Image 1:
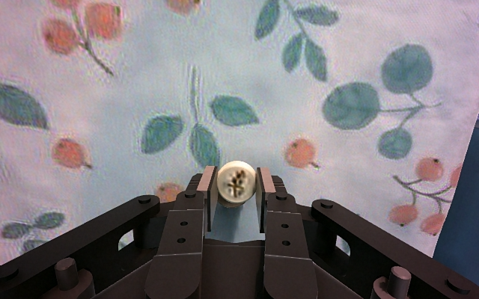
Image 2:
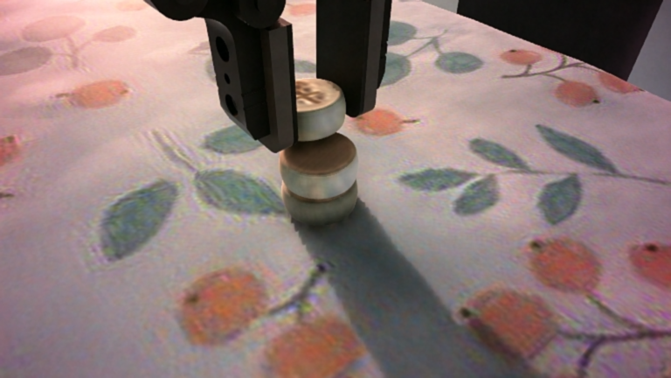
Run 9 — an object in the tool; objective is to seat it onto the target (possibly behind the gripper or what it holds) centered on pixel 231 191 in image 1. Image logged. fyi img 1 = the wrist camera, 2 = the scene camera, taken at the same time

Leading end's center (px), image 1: [237, 179]
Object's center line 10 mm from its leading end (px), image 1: [236, 184]
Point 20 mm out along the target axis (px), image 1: [229, 207]
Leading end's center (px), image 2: [307, 122]
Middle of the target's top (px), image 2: [318, 150]
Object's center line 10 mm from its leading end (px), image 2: [304, 94]
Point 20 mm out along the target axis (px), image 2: [315, 92]
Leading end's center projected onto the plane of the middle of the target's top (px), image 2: [307, 131]
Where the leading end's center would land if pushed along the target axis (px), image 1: [237, 177]

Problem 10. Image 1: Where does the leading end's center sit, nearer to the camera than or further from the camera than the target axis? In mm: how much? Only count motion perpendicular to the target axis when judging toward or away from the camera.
Nearer, 10.6 mm

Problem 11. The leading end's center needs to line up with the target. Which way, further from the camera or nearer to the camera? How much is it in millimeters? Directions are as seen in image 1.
Further, 10.6 mm

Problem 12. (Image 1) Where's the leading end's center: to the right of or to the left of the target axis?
Right

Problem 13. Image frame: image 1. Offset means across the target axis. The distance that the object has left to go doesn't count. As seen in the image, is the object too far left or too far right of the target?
Too far right

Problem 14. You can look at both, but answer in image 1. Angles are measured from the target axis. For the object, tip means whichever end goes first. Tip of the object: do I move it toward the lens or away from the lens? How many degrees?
Toward the lens, 4°

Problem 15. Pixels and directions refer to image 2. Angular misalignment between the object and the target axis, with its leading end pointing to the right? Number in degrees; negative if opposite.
2

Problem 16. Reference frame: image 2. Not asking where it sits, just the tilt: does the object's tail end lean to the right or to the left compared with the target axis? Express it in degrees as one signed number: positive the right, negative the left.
-2

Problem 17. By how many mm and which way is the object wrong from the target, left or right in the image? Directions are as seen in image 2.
3.0 mm left

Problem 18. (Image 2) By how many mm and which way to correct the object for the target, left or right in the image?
3.0 mm right
